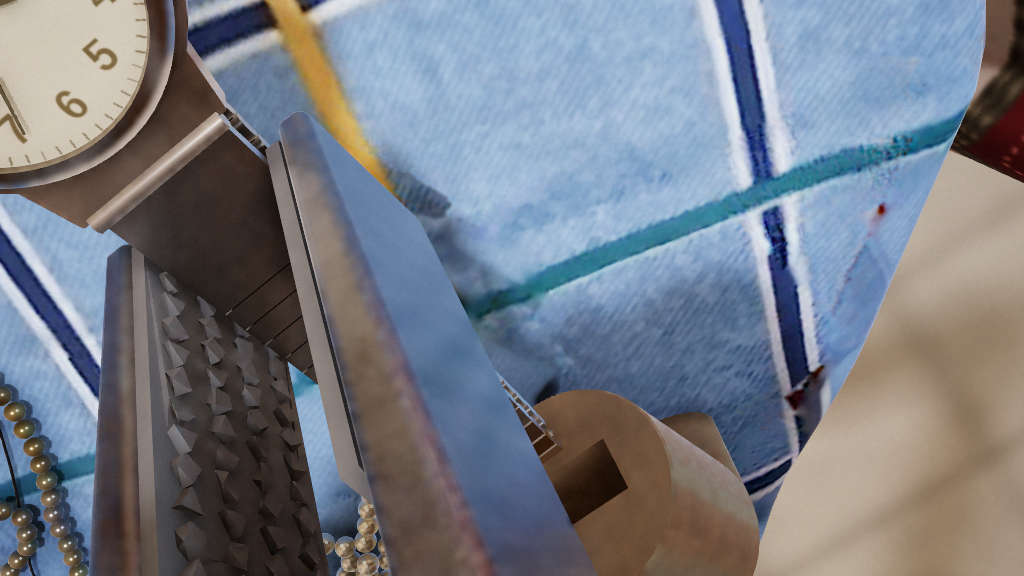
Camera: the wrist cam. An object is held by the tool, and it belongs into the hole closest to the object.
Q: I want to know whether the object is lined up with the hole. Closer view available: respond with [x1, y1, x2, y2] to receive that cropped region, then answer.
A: [420, 326, 670, 576]
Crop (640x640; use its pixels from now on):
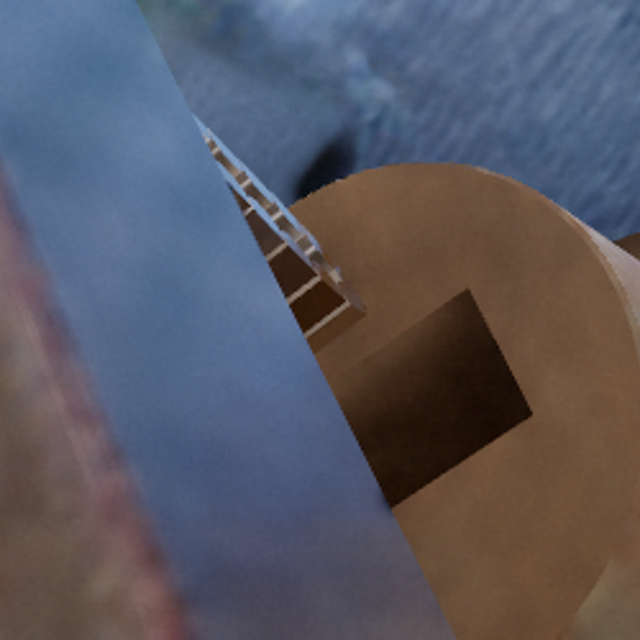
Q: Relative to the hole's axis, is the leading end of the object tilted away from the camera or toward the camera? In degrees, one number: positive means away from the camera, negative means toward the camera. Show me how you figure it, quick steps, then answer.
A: Leading end at [256, 381]
10 mm back along its center line: [172, 306]
If it were straight, that would be at [173, 346]
The difference has a component of 20.1 px away from the camera
At about 12.57 px/mm, that's 20.1 / 12.57 = 1.6 mm
Its tail end leans asin(1.6 / 10) = 9° that way, so its leading end points toward the camera
Final answer: -9
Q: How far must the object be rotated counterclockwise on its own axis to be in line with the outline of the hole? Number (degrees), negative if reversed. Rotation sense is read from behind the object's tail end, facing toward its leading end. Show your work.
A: Across its leading end, its midline runs from [151, 461] to [362, 300]
Matched to the hole, that would run from [147, 449] to [367, 312]
So it's rolled about 7° counterclockwise
Final answer: -7
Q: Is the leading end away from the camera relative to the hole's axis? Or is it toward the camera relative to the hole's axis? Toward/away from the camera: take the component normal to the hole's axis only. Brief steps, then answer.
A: Leading end at [256, 381], hole at [386, 426]
Gap along the axis ≈ 21.2 mm
Pushed straight in, it lands at [405, 446]
Its miss has a component of 24.8 px toward the camera
Scale that way ≈ 11.72 px/mm
Offset = 24.8 / 11.72 = 2.1 mm
Final answer: toward
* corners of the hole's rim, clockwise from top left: [250, 437], [468, 287], [533, 414], [304, 566]
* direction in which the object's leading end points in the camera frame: [0.54, 0.61, 0.58]
